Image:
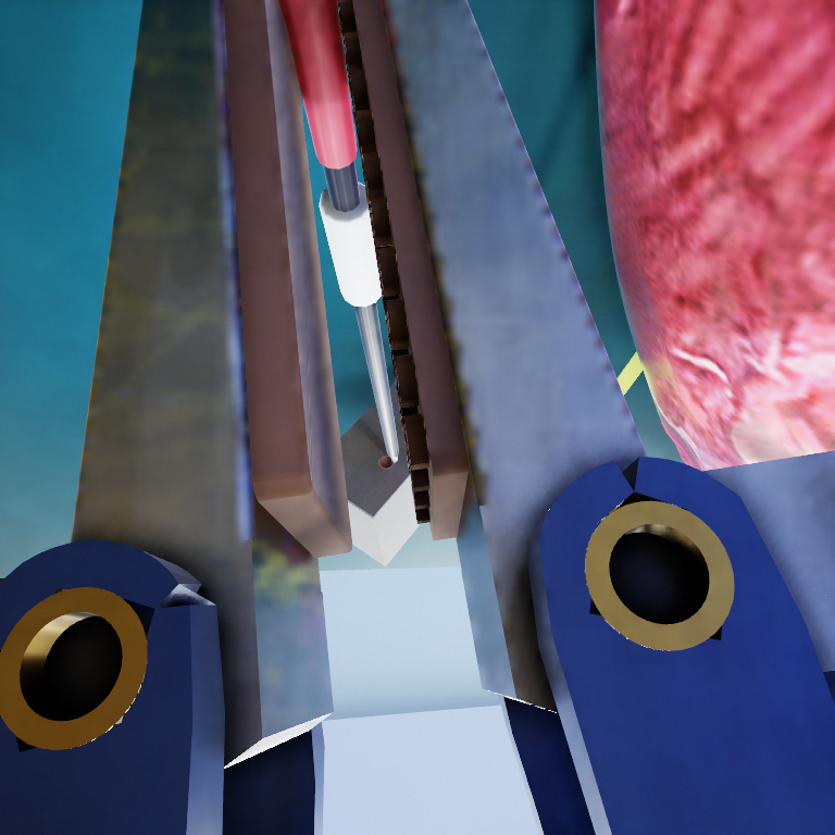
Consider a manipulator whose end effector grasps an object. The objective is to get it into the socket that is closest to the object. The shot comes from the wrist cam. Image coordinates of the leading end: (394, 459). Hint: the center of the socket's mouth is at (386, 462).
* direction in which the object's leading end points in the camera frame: [0.01, 0.31, 0.95]
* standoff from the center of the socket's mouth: 1.1 mm
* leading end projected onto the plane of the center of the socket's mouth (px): (394, 461)
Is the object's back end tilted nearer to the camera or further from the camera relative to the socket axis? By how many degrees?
nearer, 20°
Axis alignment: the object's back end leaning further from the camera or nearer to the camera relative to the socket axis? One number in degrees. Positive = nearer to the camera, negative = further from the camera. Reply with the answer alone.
20
